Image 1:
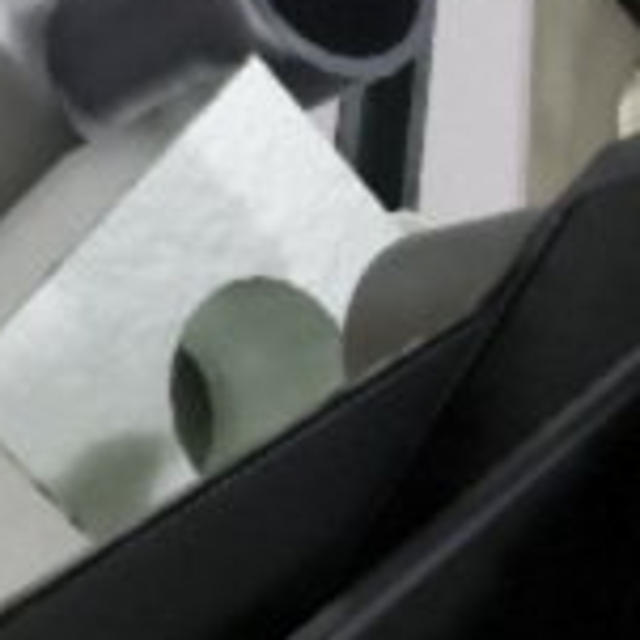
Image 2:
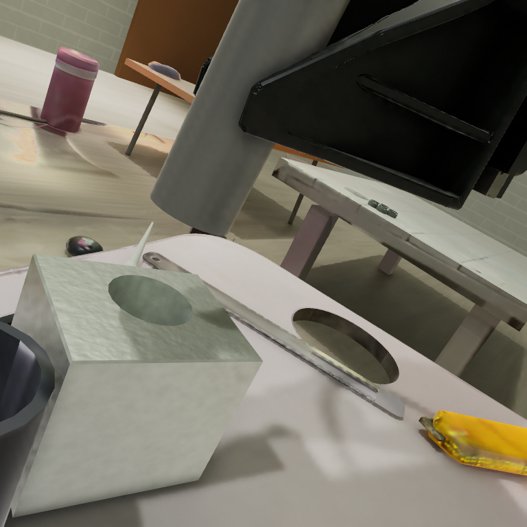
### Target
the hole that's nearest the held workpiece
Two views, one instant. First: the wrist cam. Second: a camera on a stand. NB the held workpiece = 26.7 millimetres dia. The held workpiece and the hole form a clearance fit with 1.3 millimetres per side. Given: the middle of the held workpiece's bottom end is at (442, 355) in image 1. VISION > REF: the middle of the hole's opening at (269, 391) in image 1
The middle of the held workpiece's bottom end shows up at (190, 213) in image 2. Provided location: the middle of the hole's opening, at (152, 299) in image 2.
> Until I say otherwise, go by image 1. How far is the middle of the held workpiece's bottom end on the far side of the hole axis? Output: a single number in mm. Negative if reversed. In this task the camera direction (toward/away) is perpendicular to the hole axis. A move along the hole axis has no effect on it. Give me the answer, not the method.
-1
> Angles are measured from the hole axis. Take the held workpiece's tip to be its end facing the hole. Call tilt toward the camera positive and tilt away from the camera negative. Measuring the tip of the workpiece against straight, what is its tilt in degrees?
-2.8°
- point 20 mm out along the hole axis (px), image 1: (369, 370)
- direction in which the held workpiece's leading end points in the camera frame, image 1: [-0.60, 0.24, 0.76]
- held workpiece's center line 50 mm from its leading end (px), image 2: (265, 60)
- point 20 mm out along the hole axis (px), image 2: (173, 248)
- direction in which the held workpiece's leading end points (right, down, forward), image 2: [-0.47, 0.84, 0.27]
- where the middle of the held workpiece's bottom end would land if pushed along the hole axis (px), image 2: (153, 299)
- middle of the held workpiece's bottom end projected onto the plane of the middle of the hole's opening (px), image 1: (266, 392)
